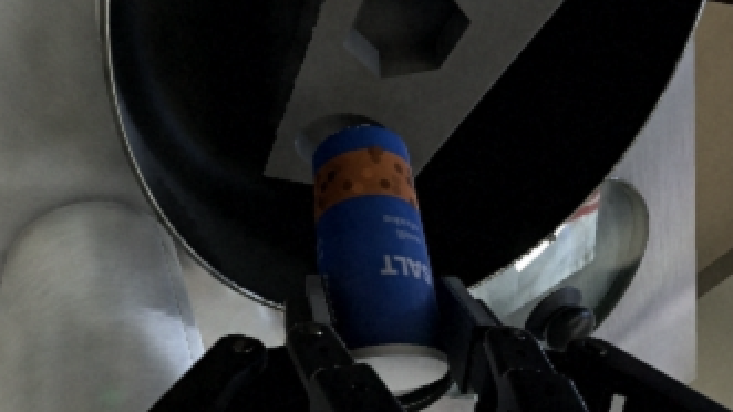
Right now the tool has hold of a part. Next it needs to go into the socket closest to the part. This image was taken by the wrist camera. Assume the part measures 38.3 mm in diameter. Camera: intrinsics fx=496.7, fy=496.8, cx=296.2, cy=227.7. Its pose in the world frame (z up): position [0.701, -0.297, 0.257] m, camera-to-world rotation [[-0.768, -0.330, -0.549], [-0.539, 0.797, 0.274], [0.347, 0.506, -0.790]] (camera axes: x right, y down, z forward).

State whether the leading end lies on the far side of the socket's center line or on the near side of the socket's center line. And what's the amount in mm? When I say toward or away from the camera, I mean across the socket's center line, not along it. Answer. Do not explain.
near side, 19 mm

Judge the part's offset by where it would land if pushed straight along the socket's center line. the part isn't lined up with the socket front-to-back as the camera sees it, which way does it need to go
back, away from the camera

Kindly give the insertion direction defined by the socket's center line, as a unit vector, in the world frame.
[0.00, -0.59, -0.80]

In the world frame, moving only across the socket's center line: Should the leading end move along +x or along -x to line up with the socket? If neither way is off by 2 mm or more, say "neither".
-x

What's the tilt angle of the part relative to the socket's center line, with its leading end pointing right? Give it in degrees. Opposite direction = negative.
-4.2

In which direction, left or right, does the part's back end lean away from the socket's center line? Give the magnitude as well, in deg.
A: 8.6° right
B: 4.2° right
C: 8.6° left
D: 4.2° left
B

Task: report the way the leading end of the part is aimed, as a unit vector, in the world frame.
[-0.01, -0.50, -0.87]

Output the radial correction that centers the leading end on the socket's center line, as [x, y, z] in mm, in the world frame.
[-9.0, 14.9, -11.0]

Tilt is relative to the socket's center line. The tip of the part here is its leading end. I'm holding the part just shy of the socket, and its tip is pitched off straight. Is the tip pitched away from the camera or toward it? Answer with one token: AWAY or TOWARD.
AWAY

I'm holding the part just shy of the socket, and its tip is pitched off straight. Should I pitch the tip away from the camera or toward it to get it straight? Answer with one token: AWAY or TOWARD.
TOWARD
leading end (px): x=359, y=158
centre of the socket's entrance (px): x=342, y=145
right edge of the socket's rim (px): x=391, y=144
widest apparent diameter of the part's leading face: 95 px
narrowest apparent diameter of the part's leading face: 62 px
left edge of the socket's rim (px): x=295, y=147
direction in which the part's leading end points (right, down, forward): [-0.02, -0.83, 0.55]
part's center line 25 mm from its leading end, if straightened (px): x=360, y=211
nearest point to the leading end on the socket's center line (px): x=343, y=184
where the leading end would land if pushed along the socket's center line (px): x=358, y=117
